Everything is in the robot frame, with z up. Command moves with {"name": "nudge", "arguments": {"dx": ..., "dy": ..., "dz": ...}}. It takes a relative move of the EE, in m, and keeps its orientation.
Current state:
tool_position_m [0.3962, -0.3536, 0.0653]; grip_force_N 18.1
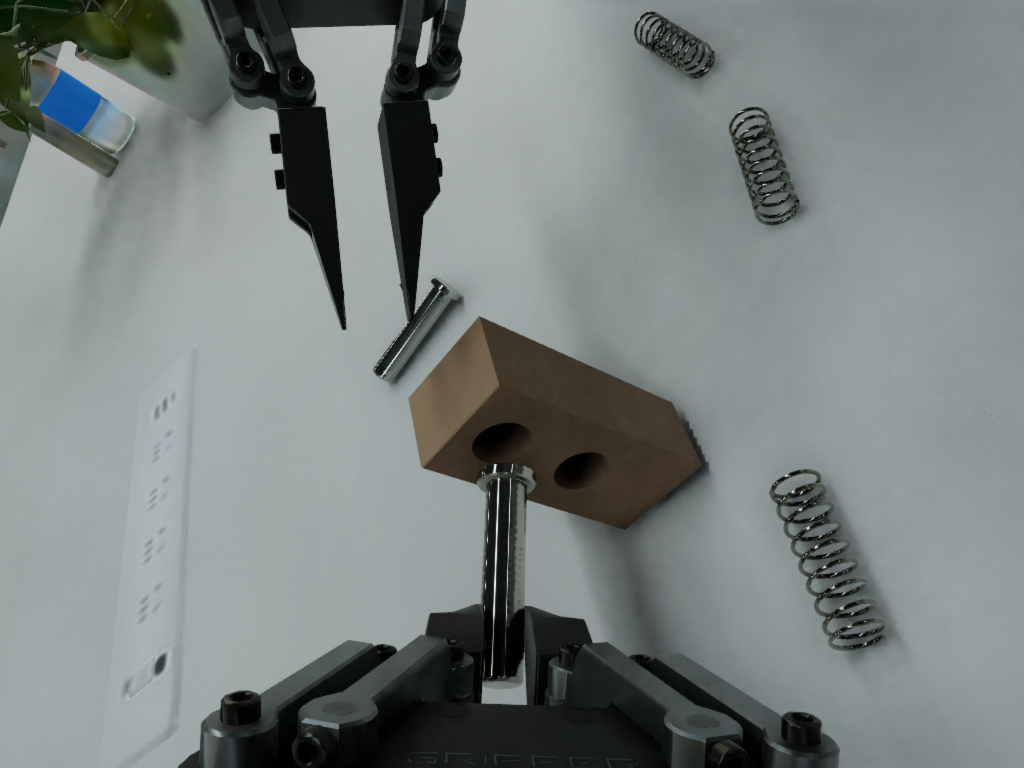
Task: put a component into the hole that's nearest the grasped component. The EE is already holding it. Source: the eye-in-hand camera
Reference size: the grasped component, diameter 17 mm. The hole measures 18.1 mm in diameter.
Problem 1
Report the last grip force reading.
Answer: 18.1 N
